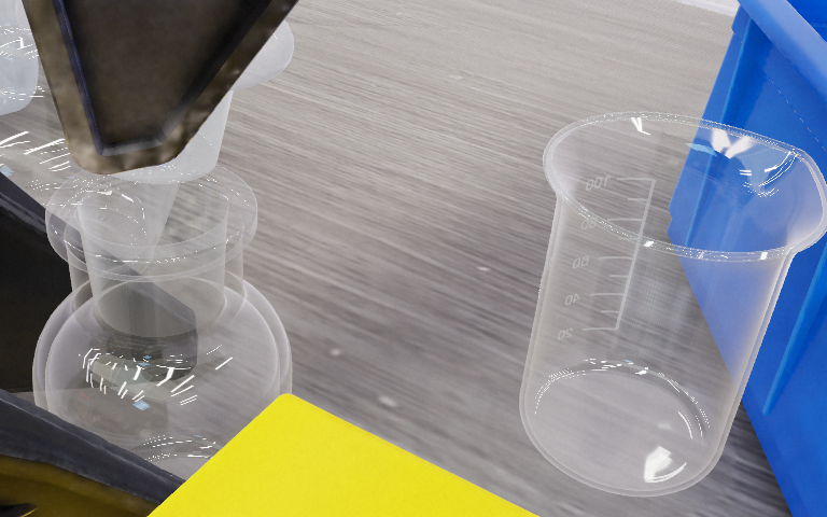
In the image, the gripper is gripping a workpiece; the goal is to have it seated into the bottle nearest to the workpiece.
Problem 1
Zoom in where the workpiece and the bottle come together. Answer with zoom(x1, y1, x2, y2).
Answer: zoom(50, 50, 300, 300)
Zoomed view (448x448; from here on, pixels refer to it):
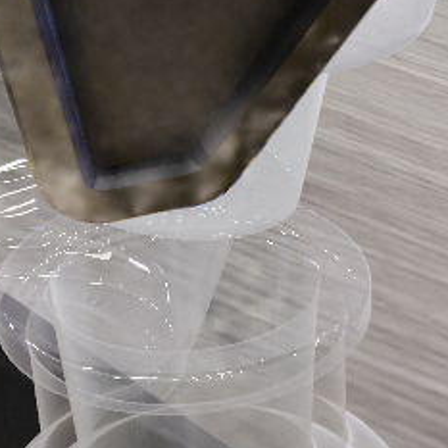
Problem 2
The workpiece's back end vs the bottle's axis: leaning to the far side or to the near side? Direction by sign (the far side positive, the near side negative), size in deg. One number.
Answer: 1
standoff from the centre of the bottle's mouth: 9.8 mm
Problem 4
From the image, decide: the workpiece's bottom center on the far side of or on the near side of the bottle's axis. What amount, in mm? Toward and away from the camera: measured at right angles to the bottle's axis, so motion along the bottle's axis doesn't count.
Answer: near side, 0.2 mm
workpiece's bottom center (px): [175, 178]
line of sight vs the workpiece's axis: 62°
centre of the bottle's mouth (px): [184, 273]
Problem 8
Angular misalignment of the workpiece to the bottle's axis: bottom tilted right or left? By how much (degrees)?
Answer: left, 9°
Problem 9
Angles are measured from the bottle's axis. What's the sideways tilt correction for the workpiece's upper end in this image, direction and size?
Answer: Left, 9°
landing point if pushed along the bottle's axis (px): [183, 274]
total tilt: 9°
